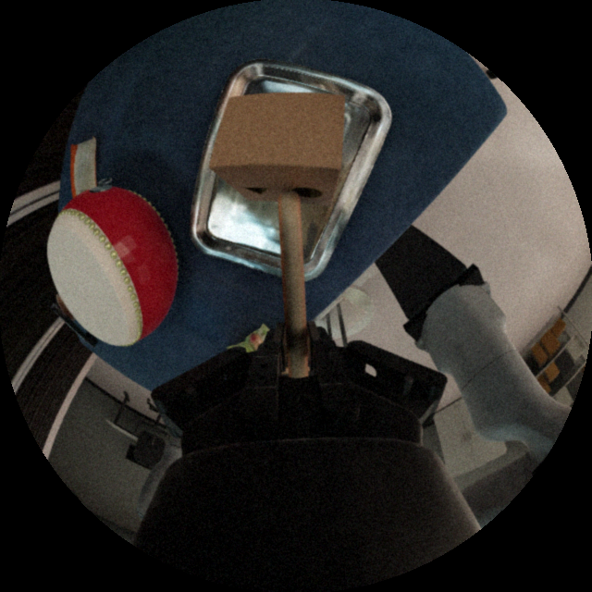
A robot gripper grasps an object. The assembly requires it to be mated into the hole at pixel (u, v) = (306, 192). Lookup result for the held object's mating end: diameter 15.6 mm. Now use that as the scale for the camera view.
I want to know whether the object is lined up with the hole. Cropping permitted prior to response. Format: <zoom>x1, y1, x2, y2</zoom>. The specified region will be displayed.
<zoom>240, 160, 340, 260</zoom>
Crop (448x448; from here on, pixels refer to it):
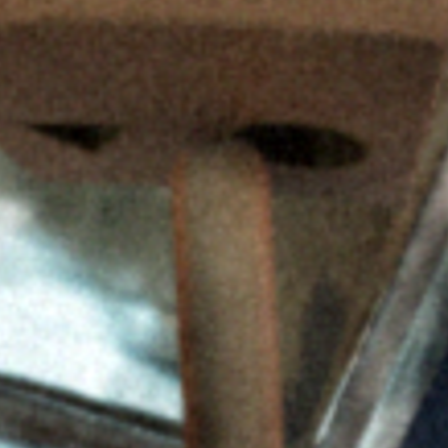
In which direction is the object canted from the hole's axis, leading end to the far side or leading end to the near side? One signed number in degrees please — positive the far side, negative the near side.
1
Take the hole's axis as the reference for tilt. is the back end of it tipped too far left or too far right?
right
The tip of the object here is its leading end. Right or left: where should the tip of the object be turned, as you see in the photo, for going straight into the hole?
right
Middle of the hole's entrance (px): [298, 146]
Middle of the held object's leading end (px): [218, 145]
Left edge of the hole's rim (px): [232, 138]
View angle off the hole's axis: 71°
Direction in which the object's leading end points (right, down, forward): [-0.05, -0.99, -0.16]
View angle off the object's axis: 70°
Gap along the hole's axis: 1.6 mm
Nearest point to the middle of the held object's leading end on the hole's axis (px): [297, 155]
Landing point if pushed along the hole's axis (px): [219, 135]
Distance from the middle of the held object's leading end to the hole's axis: 12.9 mm
